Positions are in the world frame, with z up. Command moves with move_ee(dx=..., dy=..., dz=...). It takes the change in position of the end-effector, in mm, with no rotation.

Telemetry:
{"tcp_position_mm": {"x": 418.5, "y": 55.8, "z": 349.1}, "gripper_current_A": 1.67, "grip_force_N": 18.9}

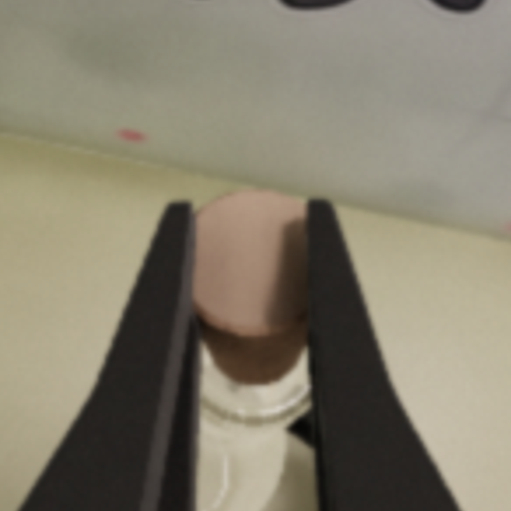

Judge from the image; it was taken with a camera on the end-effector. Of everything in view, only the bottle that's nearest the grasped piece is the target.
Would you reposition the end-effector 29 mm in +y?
move_ee(dx=0.0, dy=29.0, dz=0.0)
